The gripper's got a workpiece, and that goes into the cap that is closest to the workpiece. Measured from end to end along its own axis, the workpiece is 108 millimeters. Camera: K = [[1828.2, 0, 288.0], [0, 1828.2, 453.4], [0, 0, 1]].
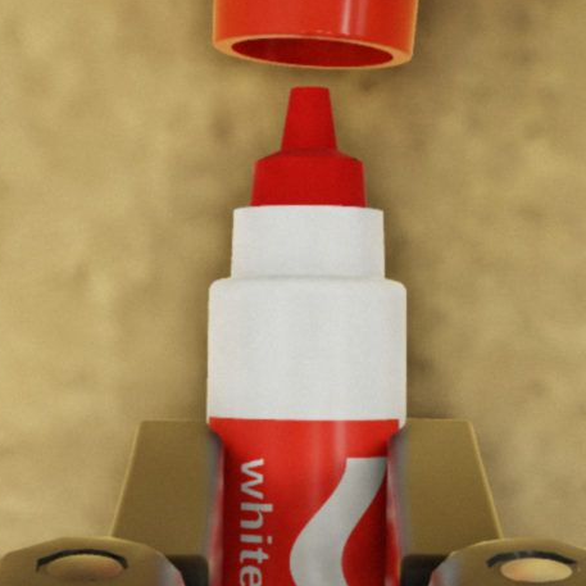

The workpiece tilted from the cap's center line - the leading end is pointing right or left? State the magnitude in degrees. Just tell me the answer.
left, 3 deg
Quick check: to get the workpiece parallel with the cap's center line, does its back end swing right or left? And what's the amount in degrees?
left, 3 deg
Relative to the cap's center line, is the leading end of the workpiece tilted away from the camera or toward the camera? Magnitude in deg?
0 deg
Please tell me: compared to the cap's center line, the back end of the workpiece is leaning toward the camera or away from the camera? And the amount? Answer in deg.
0 deg
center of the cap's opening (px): [312, 52]
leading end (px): [309, 89]
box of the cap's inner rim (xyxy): [230, 37, 393, 66]
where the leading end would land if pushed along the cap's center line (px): [312, 53]
